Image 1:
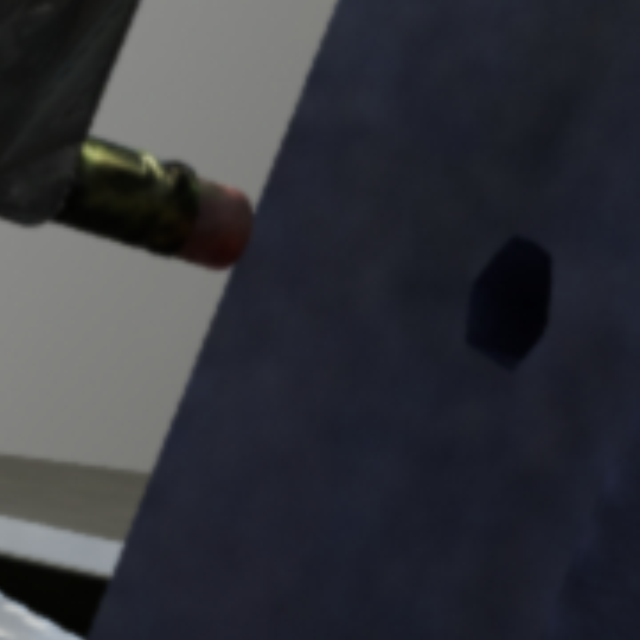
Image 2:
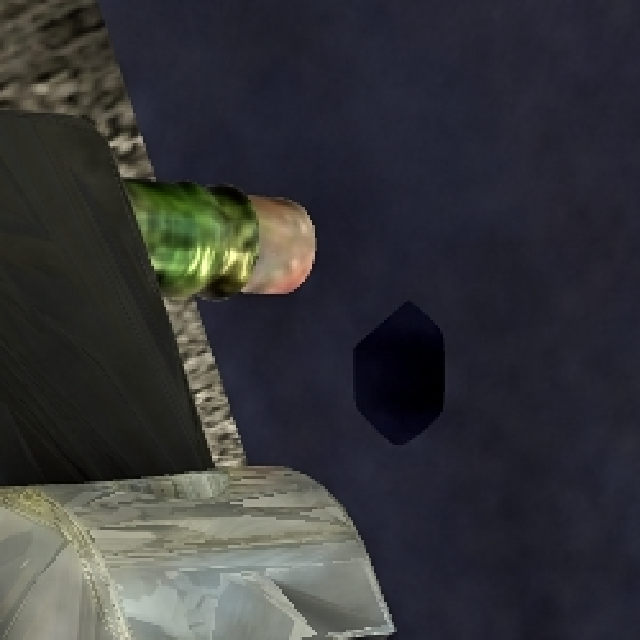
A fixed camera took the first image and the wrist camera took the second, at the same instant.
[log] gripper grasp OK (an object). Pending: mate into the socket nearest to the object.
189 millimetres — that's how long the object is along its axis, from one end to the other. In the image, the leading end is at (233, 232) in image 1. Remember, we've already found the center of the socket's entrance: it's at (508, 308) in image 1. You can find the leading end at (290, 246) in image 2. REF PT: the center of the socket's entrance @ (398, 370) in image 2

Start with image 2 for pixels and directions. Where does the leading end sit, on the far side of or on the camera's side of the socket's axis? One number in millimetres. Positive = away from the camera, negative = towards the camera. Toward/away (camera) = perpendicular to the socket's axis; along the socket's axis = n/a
-8.2

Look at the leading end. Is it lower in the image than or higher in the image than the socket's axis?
Higher

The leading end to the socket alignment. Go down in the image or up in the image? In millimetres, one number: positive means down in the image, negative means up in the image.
8.0

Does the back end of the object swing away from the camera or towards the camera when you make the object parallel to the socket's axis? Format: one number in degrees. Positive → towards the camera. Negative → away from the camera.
-0.5
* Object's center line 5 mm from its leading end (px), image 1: (176, 214)
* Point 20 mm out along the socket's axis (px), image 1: (286, 239)
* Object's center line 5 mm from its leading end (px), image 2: (229, 242)
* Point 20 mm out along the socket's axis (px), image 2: (175, 363)
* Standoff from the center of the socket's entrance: 17.2 mm
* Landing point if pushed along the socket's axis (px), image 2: (482, 260)
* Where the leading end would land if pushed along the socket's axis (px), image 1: (421, 290)
